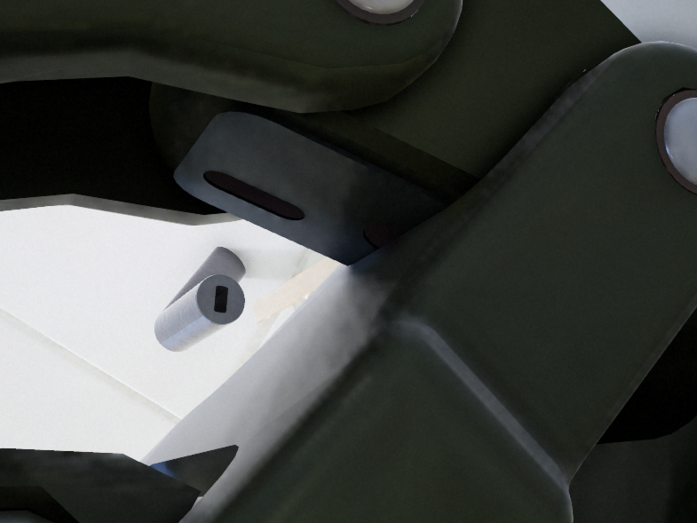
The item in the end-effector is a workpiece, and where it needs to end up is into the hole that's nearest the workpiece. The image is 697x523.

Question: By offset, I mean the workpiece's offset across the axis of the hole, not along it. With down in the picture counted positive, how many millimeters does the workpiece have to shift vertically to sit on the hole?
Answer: -8.5 mm

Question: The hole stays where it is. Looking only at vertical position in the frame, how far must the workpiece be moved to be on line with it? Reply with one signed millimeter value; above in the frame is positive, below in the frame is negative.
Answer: +8.5 mm

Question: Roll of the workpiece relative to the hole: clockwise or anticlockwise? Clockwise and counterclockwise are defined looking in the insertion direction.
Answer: Anticlockwise

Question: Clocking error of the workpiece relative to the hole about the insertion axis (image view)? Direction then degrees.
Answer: CCW 13 deg

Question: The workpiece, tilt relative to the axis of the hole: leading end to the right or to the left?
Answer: Right

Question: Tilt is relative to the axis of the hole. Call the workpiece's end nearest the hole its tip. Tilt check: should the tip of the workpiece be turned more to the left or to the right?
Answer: left

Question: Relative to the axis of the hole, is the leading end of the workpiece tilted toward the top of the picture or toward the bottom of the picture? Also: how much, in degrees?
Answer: Up, 2 degrees

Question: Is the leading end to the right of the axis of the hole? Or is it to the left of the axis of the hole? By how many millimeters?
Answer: Right, 0.2 mm

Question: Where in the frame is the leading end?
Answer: (256, 312)

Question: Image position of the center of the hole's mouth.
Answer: (221, 299)

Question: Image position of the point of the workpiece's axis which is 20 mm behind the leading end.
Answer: (286, 294)

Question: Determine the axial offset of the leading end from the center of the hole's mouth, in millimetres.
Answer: 24.3 mm

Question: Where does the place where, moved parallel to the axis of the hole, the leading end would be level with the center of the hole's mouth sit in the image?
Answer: (221, 333)

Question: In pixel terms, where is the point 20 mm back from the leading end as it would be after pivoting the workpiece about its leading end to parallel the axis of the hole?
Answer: (291, 292)

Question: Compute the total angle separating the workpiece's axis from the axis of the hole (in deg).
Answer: 3 degrees
